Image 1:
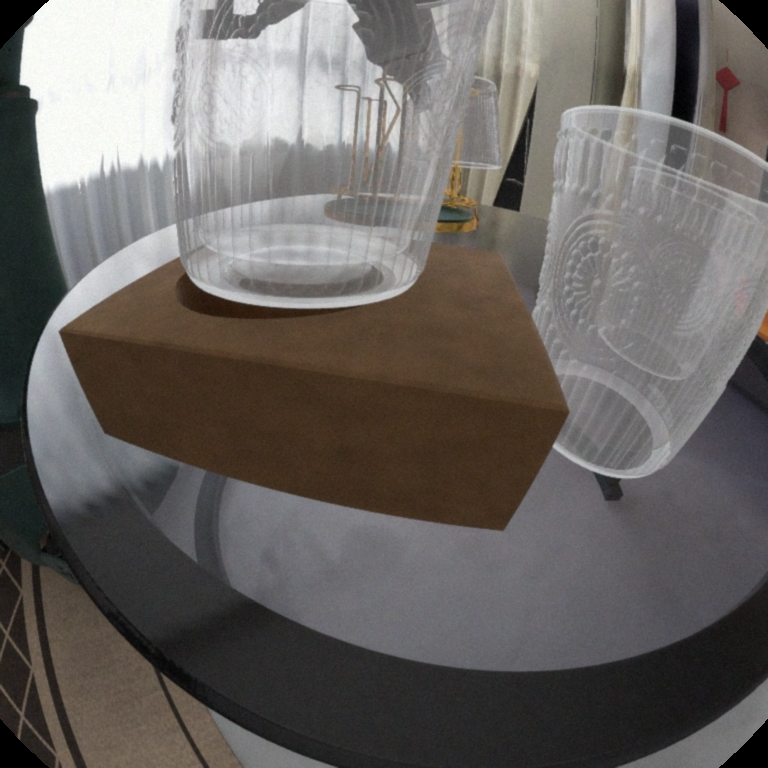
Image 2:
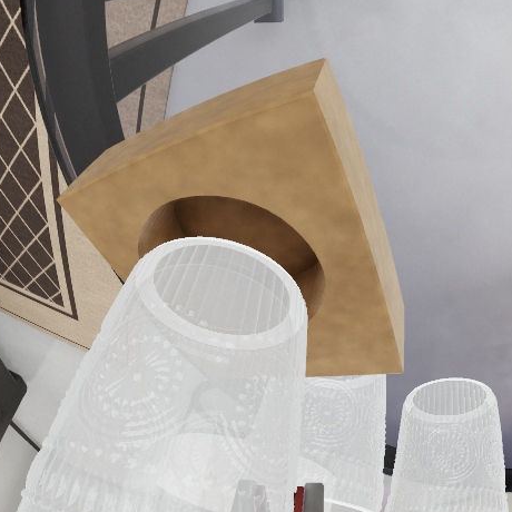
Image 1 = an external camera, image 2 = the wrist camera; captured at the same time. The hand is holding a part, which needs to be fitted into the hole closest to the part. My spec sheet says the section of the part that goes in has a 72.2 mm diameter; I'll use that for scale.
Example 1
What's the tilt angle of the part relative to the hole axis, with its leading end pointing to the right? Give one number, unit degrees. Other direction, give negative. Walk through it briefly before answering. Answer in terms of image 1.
Leading end at (302,268)
50 mm back along its center line: (319,93)
If it were straight, that would be at (303,92)
The difference has a component of 16.4 px to the right
At about 3.93 px/mm, that's 16.4 / 3.93 = 4.2 mm
Its tail end leans asin(4.2 / 50) = 5° that way, so its leading end points to the left
Answer: -5

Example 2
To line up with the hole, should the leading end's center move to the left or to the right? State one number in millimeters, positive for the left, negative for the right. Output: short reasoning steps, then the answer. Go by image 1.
Leading end at (302,268), hole at (290,267)
Gap along the axis ≈ 2.1 mm
Pushed straight in, it lands at (302,275)
Its miss has a component of 11.8 px to the right
Scale that way ≈ 3.32 px/mm
Offset = 11.8 / 3.32 = 3.6 mm
Answer: 3.6

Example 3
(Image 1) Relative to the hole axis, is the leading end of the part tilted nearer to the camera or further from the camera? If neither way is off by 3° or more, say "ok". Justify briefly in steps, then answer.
Leading end at (302,268)
50 mm back along its center line: (319,93)
If it were straight, that would be at (303,92)
The difference has a component of 0.4 px further from the camera
At about 0.67 px/mm, that's 0.4 / 0.67 = 0.6 mm
Its tail end leans asin(0.6 / 50) = 1° that way, so its leading end points nearer to the camera
Answer: ok

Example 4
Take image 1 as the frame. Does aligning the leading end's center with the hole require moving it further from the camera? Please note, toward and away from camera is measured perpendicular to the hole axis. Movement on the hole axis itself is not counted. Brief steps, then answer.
Image 1: leading end at (302,268), hole at (290,267)
Image 2: leading end at (220,295), hole at (226,277)
Let g be the gap along the axis, d the offset away from image 1's camera, and s the offset to the right in image 1
s ≈ 3.6 mm
In image 1 it looks -0.5 mm out along the axis: 0.95 g + 0.3 d - 0.01 s = -0.5
In image 2 it looks 7.4 mm out along the axis: 0.76 g - 0.6 d + 0.25 s = 7.4
Solving: g = 2.1 mm, d = -8.2 mm
Answer: Yes
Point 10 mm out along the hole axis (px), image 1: (289,236)
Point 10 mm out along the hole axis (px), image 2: (218,297)
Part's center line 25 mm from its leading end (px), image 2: (203,351)
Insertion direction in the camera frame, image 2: [0.25, -0.75, 0.61]
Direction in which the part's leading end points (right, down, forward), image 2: [0.18, -0.79, 0.58]
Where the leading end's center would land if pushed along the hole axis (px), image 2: (221,291)

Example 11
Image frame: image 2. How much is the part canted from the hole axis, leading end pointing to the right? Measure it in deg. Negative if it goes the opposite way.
-5

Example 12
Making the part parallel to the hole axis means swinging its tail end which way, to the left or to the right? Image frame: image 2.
Left
